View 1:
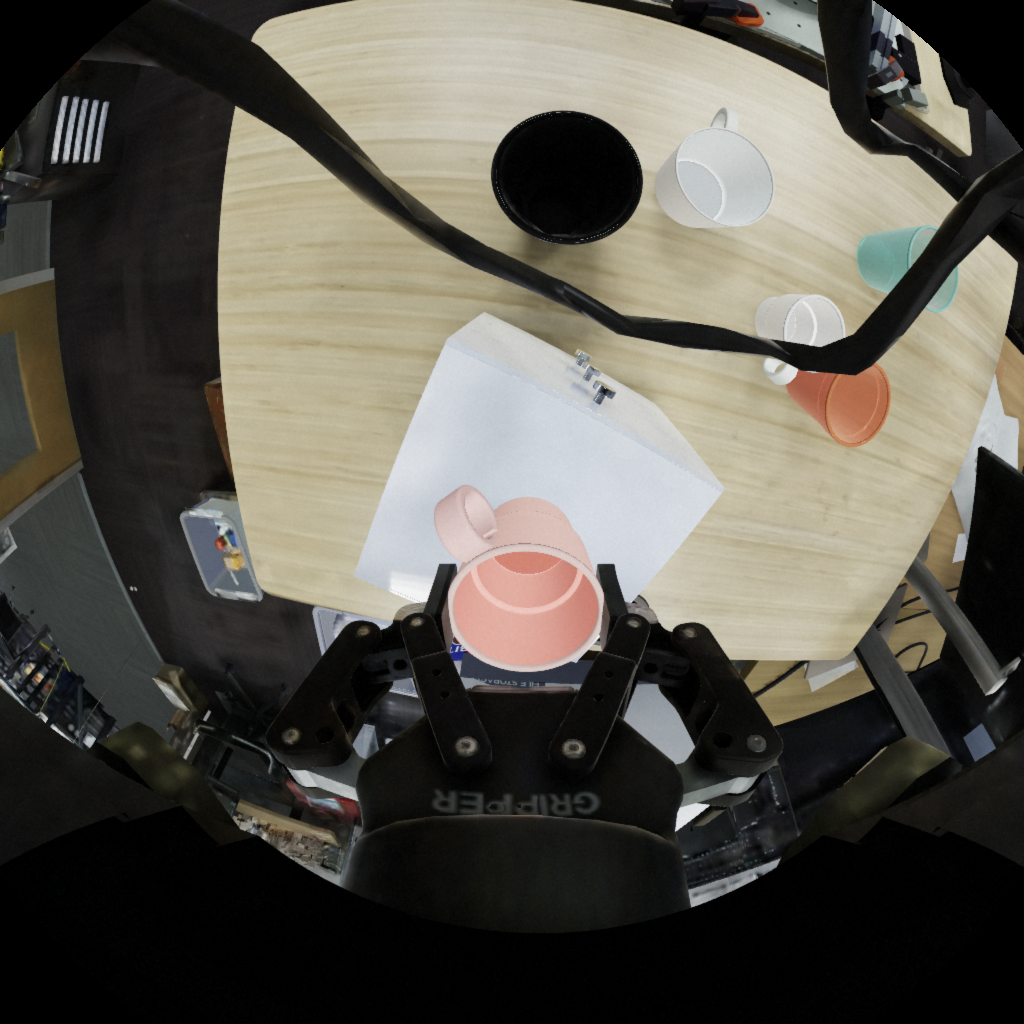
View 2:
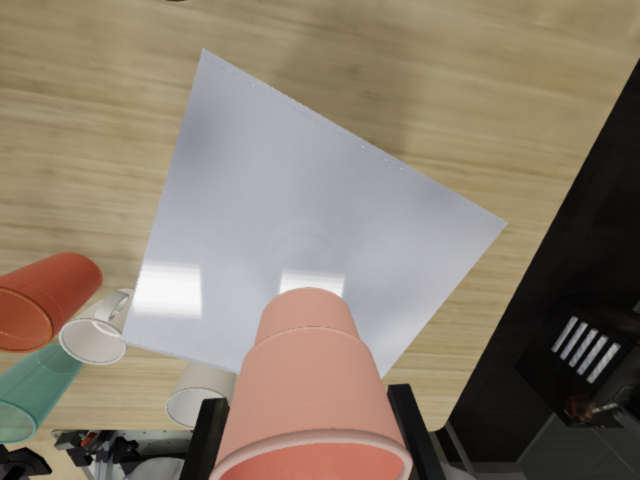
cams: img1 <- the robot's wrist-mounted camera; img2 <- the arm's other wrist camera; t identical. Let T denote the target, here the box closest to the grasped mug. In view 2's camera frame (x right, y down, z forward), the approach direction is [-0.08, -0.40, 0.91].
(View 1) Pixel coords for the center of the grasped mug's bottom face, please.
[527, 537]
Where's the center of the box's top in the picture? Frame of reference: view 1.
[526, 537]
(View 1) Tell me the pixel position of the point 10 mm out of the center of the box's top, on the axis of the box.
[526, 547]
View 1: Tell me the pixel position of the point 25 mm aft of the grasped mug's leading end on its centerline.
[527, 562]
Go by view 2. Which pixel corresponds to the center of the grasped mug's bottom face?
[306, 319]
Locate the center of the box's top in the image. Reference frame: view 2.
[306, 284]
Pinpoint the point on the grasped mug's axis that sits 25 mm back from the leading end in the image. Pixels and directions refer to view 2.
[308, 363]
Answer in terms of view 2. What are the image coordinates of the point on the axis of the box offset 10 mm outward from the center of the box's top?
[307, 295]
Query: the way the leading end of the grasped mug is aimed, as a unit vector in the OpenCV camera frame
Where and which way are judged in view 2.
[-0.08, -0.51, 0.86]
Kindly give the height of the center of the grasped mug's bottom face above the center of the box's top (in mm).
16.0
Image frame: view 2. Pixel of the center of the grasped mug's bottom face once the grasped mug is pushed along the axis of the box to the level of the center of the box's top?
[305, 300]
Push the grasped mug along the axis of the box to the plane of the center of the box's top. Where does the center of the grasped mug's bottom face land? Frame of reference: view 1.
[528, 521]
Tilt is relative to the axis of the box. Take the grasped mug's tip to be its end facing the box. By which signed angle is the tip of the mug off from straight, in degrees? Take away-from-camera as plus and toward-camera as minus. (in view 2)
-7°
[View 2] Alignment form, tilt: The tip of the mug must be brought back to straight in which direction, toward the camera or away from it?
The tip must be brought back 7° away from the camera.
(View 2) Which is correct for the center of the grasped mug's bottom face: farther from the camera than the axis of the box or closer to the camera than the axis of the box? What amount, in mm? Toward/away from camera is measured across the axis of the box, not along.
10.9 mm farther
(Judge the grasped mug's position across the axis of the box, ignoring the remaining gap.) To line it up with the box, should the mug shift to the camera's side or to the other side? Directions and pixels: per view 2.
the camera's side
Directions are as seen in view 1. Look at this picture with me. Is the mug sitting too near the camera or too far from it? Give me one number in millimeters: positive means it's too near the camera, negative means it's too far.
+10.9 mm
